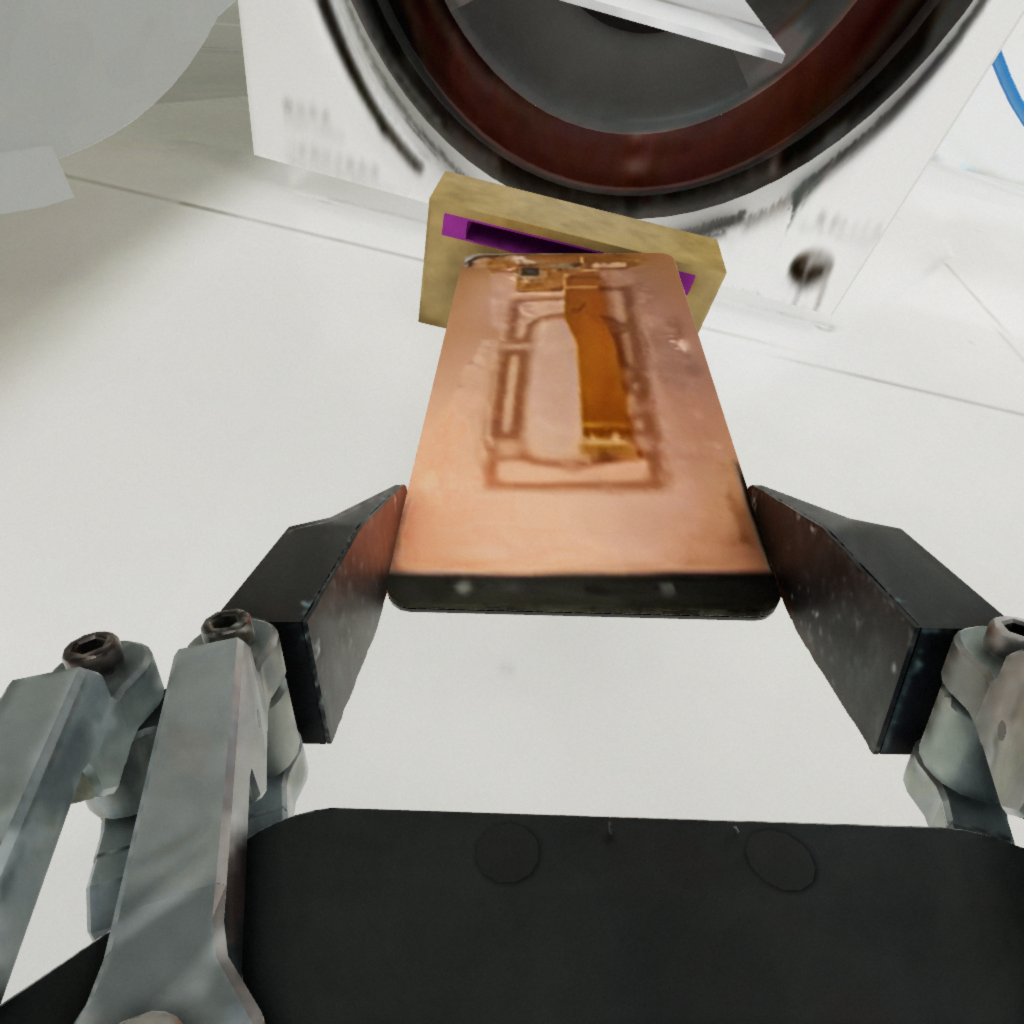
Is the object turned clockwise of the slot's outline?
No.
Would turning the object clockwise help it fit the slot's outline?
Yes.
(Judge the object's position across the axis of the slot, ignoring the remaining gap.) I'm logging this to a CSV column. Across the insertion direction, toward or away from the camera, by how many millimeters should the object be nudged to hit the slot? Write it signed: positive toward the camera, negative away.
-3
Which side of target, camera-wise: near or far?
Near.
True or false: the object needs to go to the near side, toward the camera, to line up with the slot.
False
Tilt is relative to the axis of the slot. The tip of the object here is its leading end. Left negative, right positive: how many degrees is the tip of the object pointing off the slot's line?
-4°
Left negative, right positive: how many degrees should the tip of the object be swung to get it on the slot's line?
4°
